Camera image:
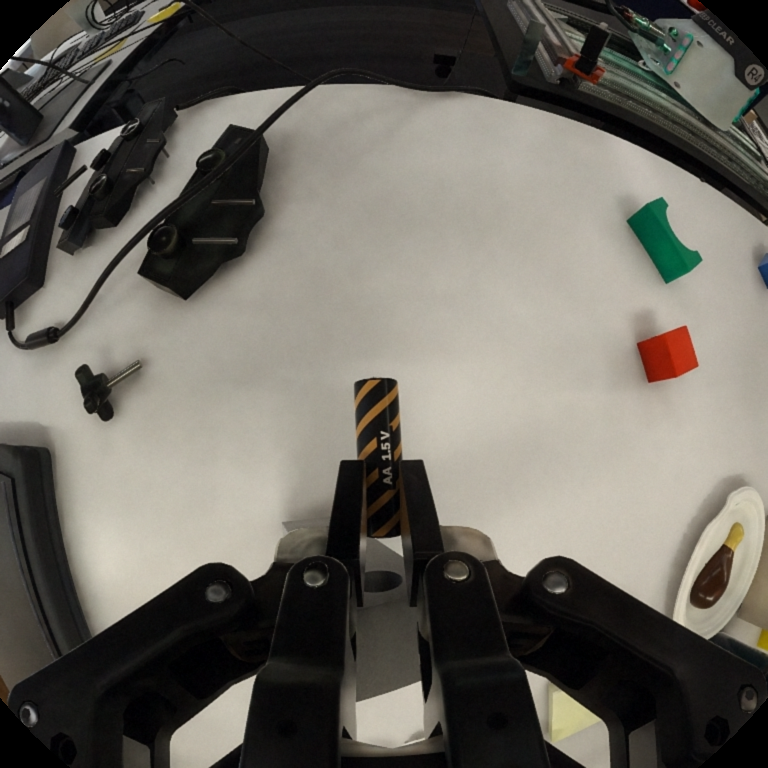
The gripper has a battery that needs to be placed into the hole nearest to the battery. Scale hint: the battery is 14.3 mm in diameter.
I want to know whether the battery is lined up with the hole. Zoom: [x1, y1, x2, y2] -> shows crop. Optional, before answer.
[220, 360, 510, 650]
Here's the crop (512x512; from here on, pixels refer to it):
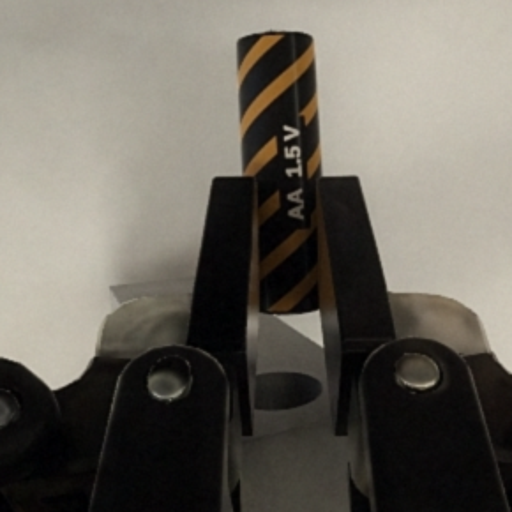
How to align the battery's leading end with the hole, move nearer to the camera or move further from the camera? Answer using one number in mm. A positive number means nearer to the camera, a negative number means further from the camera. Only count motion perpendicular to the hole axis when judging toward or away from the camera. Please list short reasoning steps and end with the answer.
Leading end at (289, 306), hole at (276, 389)
Gap along the axis ≈ 14.5 mm
Pushed straight in, it lands at (295, 377)
Its miss has a component of 11.1 px further from the camera
Scale that way ≈ 2.29 px/mm
Offset = 11.1 / 2.29 = 4.8 mm
Answer: 4.8
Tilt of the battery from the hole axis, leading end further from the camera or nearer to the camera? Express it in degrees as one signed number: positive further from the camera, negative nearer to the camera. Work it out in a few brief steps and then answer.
If it were straight, the battery would be seen about 72° from end-on
It's seen about 76° from end-on
Its back end leans 76 - 72 = 4° further from the camera, so its leading end points nearer to the camera
Answer: -4
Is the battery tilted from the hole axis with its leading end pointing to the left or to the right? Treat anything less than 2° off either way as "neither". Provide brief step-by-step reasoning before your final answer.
Leading end at (289, 306)
50 mm back along its center line: (274, 31)
If it were straight, that would be at (271, 27)
The difference has a component of 3.3 px to the right
At about 5.57 px/mm, that's 3.3 / 5.57 = 0.6 mm
Its back end leans asin(0.6 / 50) = 1° that way, so its leading end points to the left
Answer: neither
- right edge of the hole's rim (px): (322, 386)
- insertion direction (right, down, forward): [0.07, 0.99, -0.12]
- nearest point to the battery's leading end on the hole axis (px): (270, 316)
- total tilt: 4°
